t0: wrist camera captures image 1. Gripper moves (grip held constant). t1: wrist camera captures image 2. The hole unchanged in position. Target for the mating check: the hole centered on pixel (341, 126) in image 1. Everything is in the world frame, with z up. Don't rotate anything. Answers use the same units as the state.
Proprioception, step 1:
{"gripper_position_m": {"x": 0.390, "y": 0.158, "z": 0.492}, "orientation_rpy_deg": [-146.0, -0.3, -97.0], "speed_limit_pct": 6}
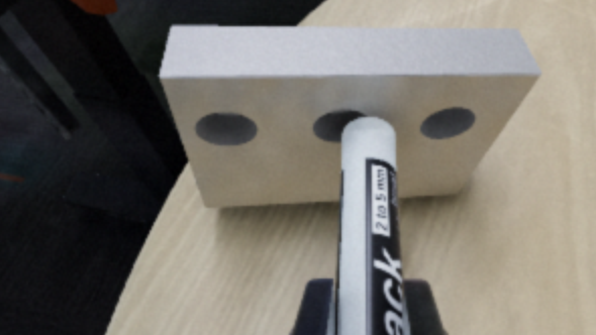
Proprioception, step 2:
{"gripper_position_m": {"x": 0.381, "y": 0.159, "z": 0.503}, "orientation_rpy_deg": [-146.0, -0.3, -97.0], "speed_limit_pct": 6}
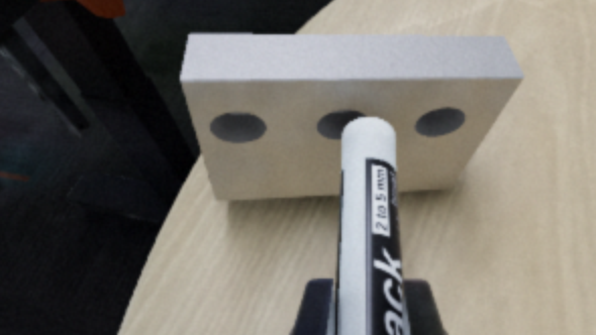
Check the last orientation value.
[-146.0, -0.3, -97.0]
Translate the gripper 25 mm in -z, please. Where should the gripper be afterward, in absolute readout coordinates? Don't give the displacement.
{"x": 0.381, "y": 0.159, "z": 0.478}
